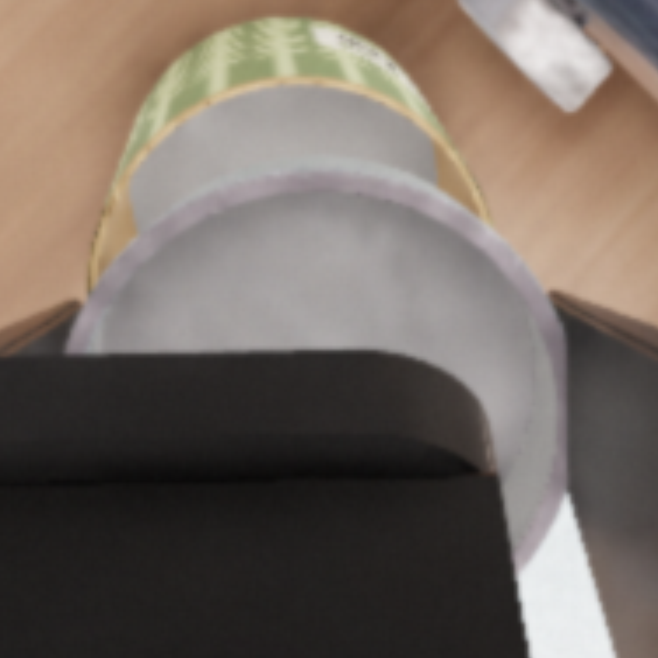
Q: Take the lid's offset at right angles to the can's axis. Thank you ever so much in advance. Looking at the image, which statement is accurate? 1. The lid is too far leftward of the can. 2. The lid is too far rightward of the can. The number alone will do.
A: 2
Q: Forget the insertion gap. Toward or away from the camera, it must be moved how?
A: Toward the camera
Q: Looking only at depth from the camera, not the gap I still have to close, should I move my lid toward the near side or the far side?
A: Toward the near side.
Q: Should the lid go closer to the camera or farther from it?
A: Closer
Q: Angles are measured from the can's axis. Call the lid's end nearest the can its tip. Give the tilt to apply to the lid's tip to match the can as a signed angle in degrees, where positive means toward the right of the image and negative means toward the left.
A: -4°
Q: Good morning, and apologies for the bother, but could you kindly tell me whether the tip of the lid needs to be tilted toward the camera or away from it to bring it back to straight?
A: Away
